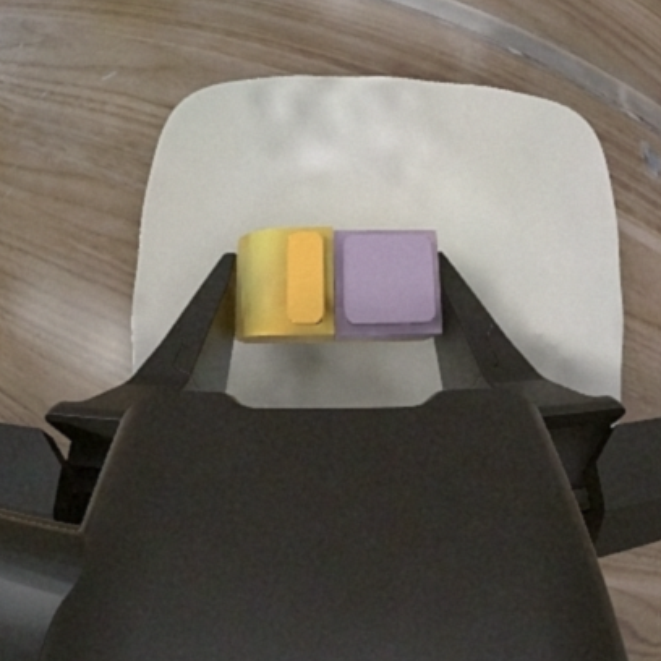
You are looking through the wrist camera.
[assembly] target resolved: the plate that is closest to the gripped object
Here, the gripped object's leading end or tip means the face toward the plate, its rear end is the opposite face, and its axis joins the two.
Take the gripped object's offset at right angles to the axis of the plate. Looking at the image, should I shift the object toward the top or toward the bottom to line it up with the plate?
Shift it toward the bottom of the image.
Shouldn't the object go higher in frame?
No
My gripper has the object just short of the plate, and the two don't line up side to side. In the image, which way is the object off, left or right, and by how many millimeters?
Left, 24.3 mm
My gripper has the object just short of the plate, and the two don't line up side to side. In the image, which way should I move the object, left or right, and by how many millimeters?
Right, 24.3 mm
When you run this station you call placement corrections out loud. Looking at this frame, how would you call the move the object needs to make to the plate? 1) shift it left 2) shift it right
2
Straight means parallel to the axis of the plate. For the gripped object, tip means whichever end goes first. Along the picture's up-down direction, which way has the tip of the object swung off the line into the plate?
Downward
